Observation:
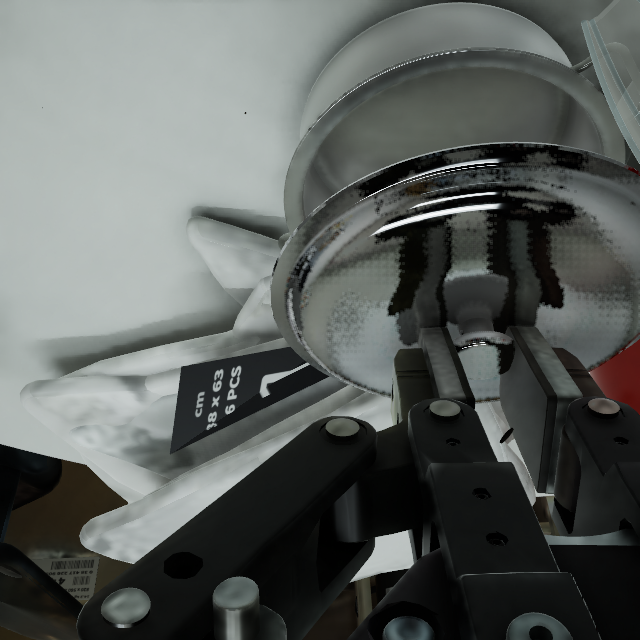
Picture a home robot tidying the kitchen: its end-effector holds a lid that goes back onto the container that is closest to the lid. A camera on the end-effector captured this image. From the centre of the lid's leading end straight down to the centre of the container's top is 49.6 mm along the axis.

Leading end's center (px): [471, 298]
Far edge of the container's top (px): [472, 303]
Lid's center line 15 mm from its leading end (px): [479, 350]
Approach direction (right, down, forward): [-0.03, -0.79, 0.62]
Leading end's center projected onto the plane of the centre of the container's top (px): [443, 163]

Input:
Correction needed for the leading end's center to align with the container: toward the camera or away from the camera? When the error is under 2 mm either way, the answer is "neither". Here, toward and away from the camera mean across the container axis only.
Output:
Away

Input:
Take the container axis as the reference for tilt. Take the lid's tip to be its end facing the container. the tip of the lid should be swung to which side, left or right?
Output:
left

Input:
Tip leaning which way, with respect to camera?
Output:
Toward the camera.

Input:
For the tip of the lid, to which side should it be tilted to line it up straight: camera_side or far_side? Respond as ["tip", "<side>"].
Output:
["tip", "far_side"]
